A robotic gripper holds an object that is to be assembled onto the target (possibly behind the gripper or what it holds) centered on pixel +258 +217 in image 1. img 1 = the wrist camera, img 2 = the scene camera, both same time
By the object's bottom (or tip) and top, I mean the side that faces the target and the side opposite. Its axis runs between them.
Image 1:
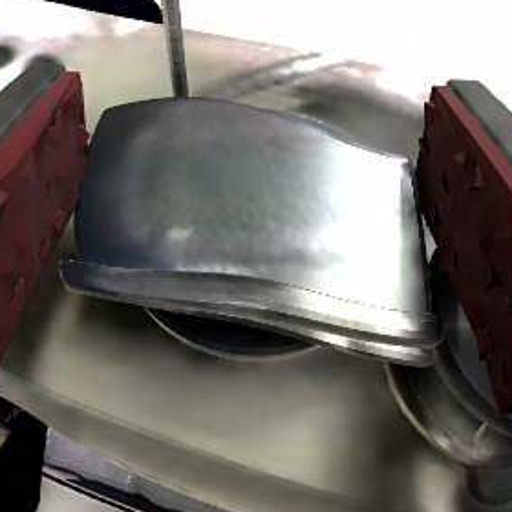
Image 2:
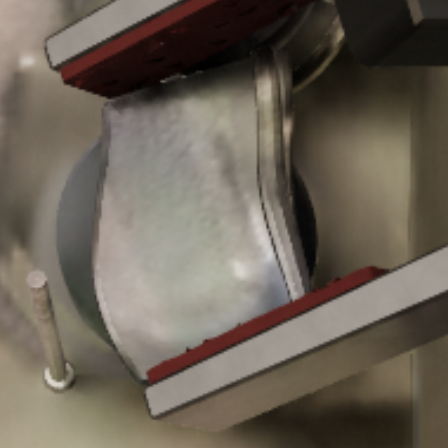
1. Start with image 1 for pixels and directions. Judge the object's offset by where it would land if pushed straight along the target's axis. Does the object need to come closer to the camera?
No.

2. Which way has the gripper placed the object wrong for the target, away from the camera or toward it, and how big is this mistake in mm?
Toward the camera, 1.8 mm.

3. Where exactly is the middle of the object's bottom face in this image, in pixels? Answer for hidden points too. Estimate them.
x=256, y=215

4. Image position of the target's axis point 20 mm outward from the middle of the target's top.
x=262, y=146

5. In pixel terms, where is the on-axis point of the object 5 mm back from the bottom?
x=257, y=200

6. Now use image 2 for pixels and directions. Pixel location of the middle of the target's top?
x=185, y=233

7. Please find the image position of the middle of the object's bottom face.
x=196, y=221

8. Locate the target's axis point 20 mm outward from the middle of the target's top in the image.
x=180, y=190

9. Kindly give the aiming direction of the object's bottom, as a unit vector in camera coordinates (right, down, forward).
[0.06, 0.32, 0.95]

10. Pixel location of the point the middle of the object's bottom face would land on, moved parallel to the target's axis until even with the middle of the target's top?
x=197, y=231

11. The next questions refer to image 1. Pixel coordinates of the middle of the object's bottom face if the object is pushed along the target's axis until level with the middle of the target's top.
x=255, y=229
